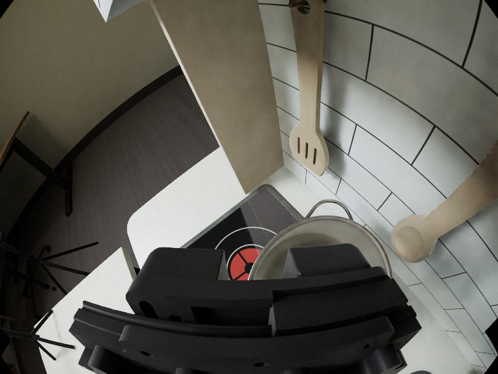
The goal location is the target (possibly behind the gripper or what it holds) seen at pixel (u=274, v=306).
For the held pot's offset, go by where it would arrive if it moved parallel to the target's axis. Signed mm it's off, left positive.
-36 mm
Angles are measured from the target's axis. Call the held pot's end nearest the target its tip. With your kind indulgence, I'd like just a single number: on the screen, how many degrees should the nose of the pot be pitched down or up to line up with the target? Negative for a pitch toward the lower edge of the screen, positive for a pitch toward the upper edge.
-9°
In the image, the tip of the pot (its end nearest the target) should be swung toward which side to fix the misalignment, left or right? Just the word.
right
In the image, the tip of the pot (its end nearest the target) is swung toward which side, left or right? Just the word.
left
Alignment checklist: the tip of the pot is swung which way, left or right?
left
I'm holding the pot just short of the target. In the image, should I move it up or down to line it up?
down
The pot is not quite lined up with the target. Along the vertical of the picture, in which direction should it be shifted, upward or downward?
Downward
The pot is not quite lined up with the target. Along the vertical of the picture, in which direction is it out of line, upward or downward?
Upward
